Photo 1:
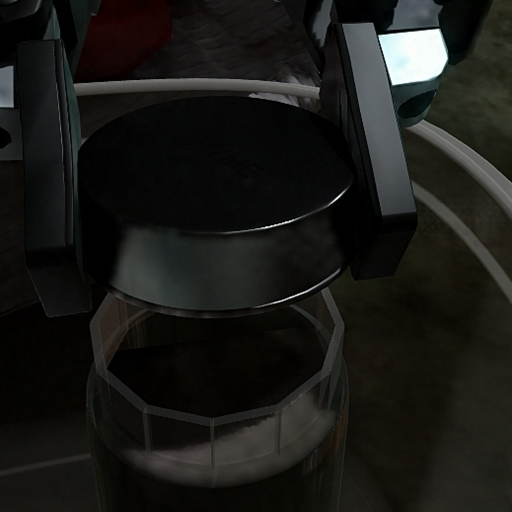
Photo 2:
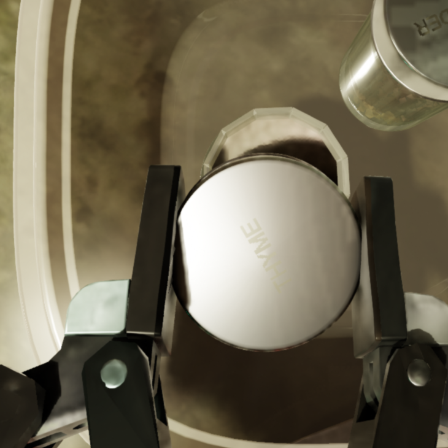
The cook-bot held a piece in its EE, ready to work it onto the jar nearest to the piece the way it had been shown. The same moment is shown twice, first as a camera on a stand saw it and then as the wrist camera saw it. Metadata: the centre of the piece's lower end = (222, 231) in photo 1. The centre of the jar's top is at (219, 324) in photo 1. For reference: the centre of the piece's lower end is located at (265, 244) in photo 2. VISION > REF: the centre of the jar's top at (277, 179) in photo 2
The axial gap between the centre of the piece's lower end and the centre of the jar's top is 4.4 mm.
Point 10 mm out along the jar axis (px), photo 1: (218, 275)
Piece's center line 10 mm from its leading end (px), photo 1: (220, 178)
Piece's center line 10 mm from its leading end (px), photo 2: (266, 252)
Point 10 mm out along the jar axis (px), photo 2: (279, 177)
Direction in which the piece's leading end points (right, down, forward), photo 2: [-0.08, -0.05, 1.00]
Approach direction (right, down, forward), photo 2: [-0.07, 0.07, 0.99]
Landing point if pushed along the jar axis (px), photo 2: (265, 243)
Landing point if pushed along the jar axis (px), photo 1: (222, 252)

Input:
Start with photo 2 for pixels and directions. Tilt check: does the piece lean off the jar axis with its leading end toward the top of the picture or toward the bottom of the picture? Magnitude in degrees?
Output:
Up, 6.6°

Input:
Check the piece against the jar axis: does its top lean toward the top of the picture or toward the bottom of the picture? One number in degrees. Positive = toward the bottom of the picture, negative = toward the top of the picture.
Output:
6.6

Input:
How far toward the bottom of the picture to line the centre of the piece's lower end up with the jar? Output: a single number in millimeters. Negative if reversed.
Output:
-16.1

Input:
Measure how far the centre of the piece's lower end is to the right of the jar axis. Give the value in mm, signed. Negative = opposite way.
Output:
-3.0

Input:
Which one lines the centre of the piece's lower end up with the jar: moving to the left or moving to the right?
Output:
Right

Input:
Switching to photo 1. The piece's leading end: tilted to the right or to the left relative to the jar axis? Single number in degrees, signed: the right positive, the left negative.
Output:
1.1
